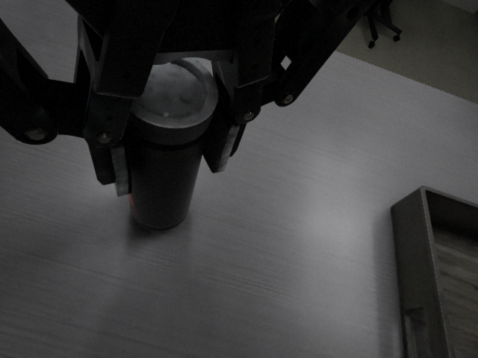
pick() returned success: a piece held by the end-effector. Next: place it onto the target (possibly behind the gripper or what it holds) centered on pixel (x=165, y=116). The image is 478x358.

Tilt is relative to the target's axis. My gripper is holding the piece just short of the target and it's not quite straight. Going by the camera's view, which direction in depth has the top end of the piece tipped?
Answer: Toward the camera
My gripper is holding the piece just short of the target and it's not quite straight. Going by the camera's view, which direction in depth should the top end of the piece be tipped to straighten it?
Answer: Away from the camera
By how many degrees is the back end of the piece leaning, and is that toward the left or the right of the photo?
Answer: 3°, toward the right.
